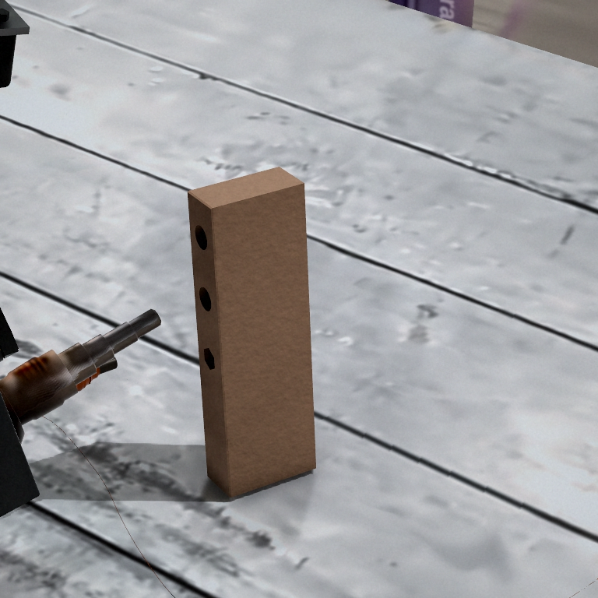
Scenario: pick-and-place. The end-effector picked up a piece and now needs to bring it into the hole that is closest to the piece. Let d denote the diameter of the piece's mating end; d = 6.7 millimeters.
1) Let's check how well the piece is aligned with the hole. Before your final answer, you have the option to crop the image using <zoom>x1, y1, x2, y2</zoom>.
<zoom>90, 210, 250, 370</zoom>
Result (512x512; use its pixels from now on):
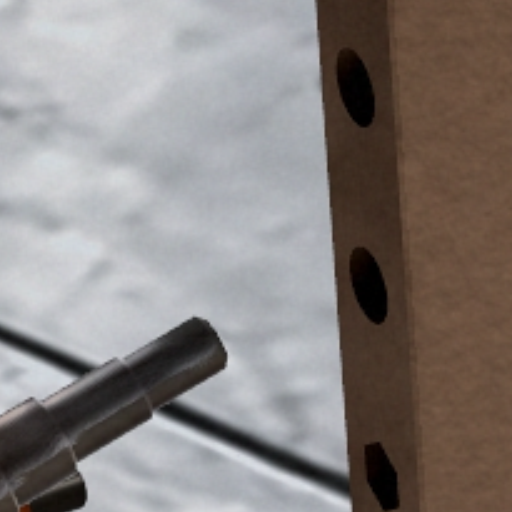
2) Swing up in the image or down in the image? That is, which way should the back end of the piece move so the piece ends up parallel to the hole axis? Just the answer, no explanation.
Up
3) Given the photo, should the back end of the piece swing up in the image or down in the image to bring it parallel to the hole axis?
Up
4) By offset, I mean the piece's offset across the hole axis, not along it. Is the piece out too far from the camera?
Yes
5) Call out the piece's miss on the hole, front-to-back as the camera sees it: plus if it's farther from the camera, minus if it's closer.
+5 mm
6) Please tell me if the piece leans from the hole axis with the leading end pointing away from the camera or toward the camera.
Toward
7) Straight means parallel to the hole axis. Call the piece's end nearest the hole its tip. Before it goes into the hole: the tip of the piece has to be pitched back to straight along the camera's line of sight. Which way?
Away from the lens
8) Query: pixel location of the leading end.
[215, 338]
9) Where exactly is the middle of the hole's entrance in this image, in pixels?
[368, 285]
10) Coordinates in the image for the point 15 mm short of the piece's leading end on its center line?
[79, 420]
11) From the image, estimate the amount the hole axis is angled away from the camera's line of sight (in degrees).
67 degrees
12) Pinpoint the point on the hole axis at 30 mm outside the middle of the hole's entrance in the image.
[80, 369]
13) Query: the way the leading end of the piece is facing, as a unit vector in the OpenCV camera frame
[0.83, -0.50, 0.23]
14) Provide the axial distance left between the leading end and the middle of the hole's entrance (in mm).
14 mm
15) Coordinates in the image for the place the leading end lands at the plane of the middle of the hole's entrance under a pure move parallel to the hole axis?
[351, 298]
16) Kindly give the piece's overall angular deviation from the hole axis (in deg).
18 degrees
